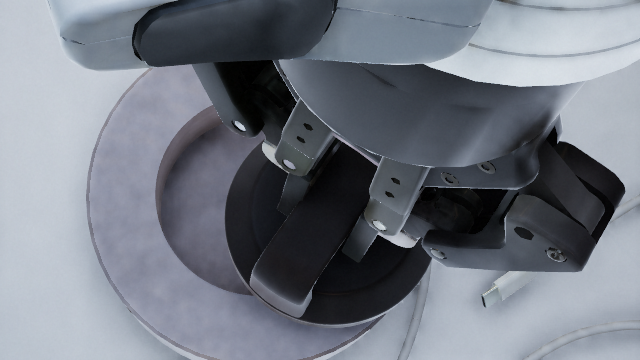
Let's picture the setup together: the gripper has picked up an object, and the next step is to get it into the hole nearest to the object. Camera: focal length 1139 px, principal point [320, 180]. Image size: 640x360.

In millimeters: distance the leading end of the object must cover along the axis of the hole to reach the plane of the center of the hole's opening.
Hard to tell from nearly end-on: roughly 0 to 27 mm. A look from the side would settle it.
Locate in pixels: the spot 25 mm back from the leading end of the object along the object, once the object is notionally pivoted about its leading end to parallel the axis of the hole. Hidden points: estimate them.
[336, 210]
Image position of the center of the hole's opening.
[261, 192]
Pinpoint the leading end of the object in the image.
[330, 224]
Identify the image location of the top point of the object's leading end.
[330, 123]
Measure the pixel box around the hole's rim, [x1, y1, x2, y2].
[155, 93, 365, 295]
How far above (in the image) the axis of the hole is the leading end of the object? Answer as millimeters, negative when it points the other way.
-12
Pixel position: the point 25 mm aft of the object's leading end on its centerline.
[335, 211]
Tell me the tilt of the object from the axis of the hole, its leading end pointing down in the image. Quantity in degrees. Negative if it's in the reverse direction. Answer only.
-1
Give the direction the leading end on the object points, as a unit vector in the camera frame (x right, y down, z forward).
[-0.06, 0.22, 0.97]
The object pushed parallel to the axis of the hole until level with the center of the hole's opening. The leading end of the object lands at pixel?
[330, 225]
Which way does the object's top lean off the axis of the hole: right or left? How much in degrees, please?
1° left
